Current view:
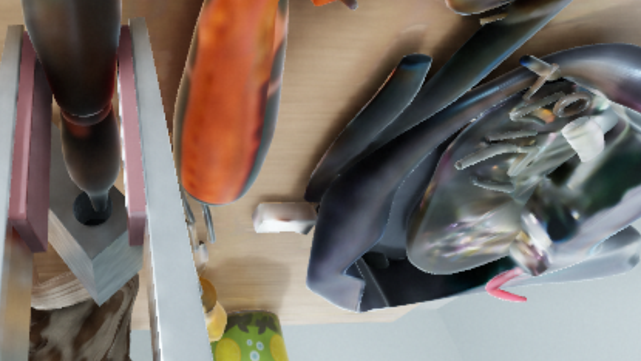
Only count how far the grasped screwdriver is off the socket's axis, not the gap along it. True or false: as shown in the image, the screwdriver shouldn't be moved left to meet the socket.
False
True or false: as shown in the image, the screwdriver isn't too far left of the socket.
True
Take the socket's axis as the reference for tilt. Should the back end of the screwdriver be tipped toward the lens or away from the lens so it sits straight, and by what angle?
Away from the lens, 3°
